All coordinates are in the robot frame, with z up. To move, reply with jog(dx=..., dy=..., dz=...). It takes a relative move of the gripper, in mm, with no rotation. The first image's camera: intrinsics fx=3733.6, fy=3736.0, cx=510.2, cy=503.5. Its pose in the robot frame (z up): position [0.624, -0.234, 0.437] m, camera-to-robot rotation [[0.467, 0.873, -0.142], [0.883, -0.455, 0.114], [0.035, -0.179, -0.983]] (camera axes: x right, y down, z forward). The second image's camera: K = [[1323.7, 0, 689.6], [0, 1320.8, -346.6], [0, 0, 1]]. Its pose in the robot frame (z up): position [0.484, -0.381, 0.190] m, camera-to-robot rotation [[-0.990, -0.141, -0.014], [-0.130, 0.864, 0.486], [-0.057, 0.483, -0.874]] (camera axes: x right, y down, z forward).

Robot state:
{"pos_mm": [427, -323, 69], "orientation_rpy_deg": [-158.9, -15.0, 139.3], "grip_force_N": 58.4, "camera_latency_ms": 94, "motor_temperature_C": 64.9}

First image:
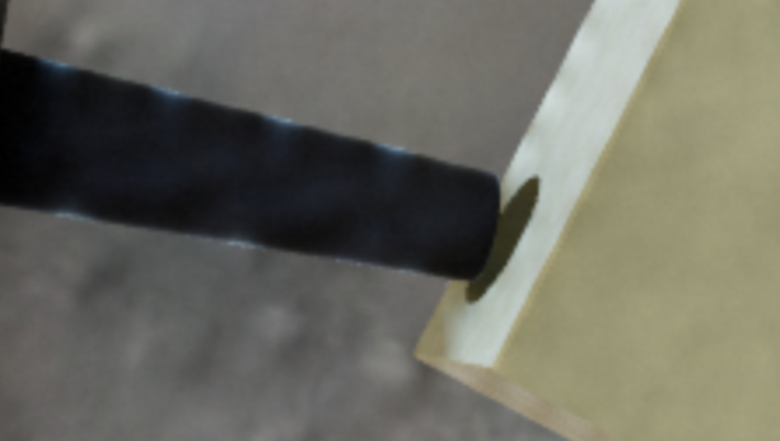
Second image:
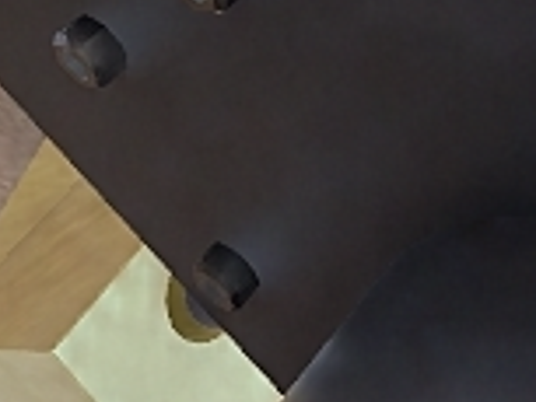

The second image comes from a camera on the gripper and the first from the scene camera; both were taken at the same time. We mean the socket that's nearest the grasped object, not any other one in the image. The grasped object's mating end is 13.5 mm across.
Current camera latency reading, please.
94 ms

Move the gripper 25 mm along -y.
jog(dx=0, dy=-25, dz=0)
